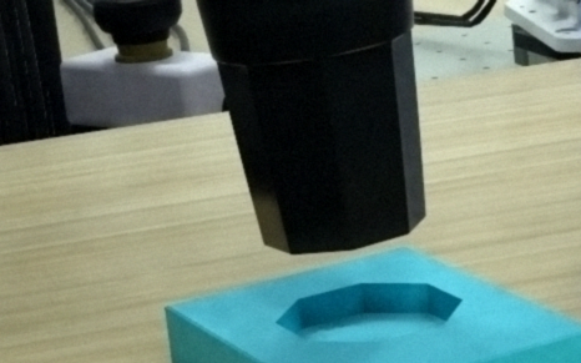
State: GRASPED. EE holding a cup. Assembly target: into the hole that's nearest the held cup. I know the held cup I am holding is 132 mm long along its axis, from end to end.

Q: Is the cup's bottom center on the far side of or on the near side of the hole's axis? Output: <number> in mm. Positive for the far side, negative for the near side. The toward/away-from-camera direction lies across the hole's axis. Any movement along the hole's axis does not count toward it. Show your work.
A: Bottom at (345, 231), hole at (369, 311)
Gap along the axis ≈ 26.8 mm
Pushed straight in, it lands at (353, 308)
Its miss has a component of 4.0 px to the far side
Scale that way ≈ 0.96 px/mm
Offset = 4.0 / 0.96 = 4.2 mm
So: 4.2
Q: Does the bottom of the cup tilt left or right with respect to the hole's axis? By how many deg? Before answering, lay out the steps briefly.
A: Bottom at (345, 231)
50 mm back along its center line: (320, 81)
If it were straight, that would be at (330, 81)
The difference has a component of 9.9 px left
At about 3.13 px/mm, that's 9.9 / 3.13 = 3.2 mm
Its rear end leans asin(3.2 / 50) = 4° that way, so its bottom points right
So: 4° right
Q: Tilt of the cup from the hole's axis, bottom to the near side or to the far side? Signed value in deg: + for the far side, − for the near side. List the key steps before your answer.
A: Bottom at (345, 231)
50 mm back along its center line: (320, 81)
If it were straight, that would be at (330, 81)
The difference has a component of 1.4 px to the far side
At about 0.67 px/mm, that's 1.4 / 0.67 = 2.1 mm
Its rear end leans asin(2.1 / 50) = 2° that way, so its bottom points to the near side
So: -2
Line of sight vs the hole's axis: 71°
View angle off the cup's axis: 76°
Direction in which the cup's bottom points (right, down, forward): [0.15, 0.95, 0.28]
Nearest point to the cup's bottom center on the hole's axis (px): (361, 233)
